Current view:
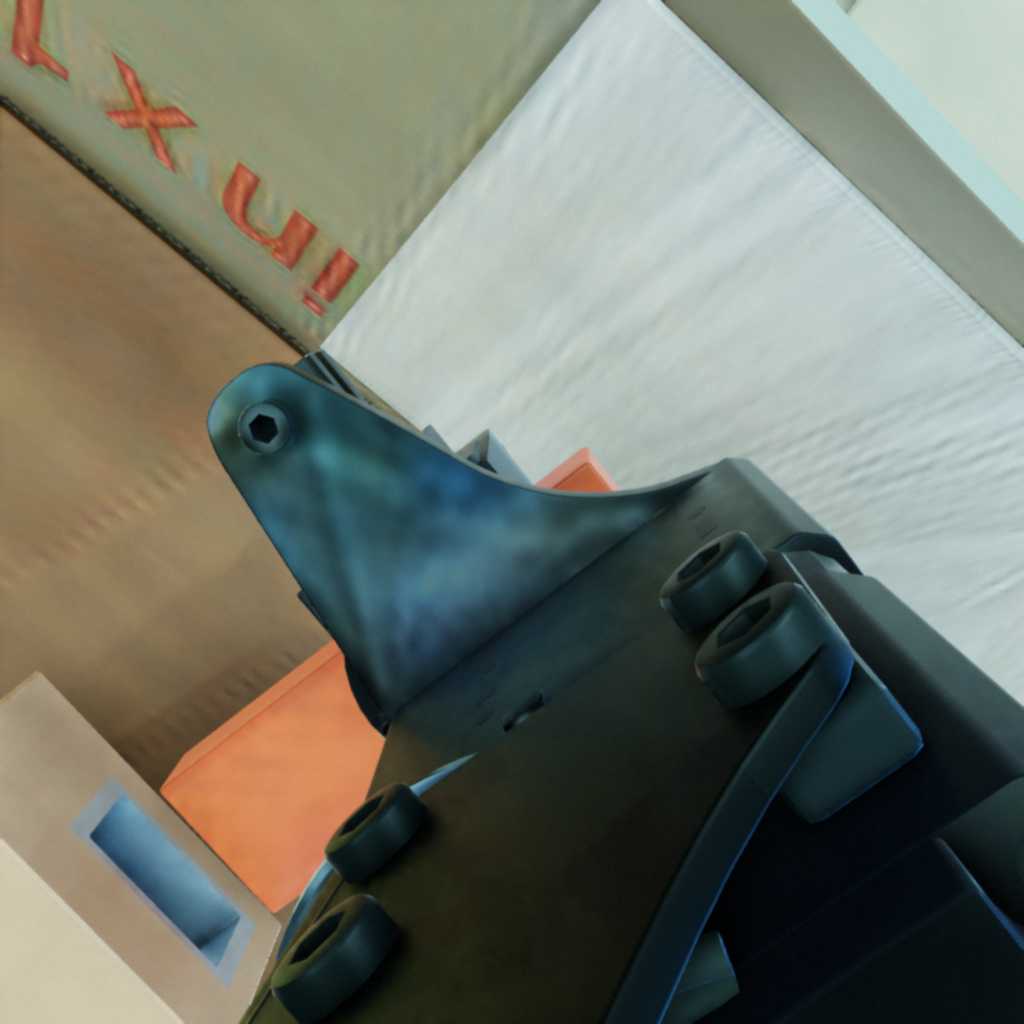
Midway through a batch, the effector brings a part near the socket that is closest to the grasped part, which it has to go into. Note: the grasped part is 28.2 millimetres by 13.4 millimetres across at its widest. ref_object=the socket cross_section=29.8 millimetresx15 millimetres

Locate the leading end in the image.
[226, 833]

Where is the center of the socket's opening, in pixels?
[168, 878]

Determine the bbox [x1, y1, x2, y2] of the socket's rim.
[88, 793, 241, 968]

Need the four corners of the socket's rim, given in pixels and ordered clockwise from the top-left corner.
[122, 793], [241, 916], [217, 968], [88, 836]

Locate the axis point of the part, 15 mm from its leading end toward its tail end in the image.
[293, 783]

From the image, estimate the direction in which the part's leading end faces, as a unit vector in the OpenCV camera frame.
[-0.78, 0.60, 0.17]

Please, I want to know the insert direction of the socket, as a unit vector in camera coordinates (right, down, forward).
[-0.77, 0.62, 0.16]

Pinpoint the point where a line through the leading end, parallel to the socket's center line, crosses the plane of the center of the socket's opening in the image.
[181, 869]

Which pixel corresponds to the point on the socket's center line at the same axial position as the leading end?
[215, 841]

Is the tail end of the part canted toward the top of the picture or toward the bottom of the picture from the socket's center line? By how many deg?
1° down

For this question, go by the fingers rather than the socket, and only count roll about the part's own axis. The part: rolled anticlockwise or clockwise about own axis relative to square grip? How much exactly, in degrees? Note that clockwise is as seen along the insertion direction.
1° anticlockwise

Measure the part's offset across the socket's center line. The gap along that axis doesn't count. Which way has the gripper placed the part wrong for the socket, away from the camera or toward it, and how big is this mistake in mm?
Away from the camera, 4.4 mm.

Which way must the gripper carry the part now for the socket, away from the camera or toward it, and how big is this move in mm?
Toward the camera, 4.4 mm.

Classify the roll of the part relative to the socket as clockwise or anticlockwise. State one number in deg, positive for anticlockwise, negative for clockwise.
1

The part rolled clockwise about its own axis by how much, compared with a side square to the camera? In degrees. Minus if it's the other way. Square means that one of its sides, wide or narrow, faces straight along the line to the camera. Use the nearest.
-14
